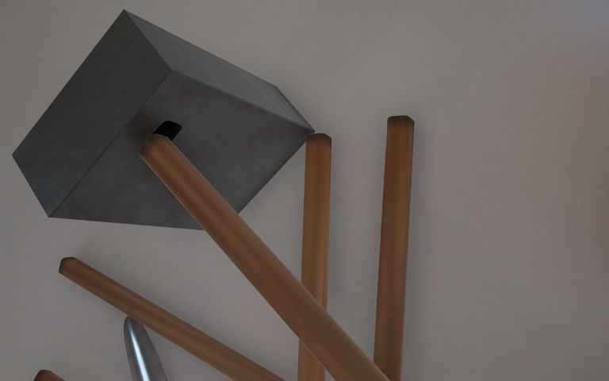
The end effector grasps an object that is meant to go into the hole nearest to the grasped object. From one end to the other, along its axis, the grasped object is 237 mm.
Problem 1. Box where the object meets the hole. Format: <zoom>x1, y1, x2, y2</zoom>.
<zoom>100, 100, 230, 230</zoom>
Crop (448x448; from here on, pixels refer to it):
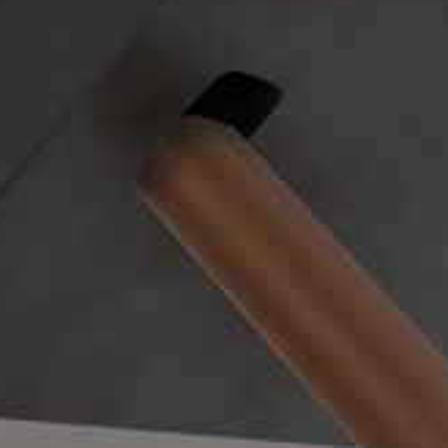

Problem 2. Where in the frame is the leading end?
[180, 152]

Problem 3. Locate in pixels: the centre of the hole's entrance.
[225, 116]

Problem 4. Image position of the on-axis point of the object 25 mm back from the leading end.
[376, 373]

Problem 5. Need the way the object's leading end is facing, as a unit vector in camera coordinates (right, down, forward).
[-0.65, -0.66, 0.38]

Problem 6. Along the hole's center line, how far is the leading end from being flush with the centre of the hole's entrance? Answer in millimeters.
2.2 mm

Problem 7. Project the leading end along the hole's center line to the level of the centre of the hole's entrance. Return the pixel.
[165, 132]

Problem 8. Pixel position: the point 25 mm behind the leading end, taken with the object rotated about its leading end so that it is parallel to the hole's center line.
[352, 392]

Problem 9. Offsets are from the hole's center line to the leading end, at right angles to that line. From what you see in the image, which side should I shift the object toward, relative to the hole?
The right

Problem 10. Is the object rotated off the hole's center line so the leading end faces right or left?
left

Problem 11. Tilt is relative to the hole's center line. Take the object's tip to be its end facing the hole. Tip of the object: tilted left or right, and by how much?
Left by 5.0°
